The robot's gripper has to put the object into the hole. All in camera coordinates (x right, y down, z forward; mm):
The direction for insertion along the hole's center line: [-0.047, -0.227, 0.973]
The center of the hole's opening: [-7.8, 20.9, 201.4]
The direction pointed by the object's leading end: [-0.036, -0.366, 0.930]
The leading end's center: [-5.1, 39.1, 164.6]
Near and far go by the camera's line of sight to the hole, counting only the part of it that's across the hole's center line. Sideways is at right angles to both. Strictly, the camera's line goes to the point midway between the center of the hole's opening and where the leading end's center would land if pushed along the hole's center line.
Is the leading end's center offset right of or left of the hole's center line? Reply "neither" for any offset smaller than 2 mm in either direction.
neither

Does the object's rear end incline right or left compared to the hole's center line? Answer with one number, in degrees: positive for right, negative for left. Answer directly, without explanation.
-1

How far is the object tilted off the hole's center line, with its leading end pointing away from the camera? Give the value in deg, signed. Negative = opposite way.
-8

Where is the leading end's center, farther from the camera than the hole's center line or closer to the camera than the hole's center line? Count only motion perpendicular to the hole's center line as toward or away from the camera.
Farther
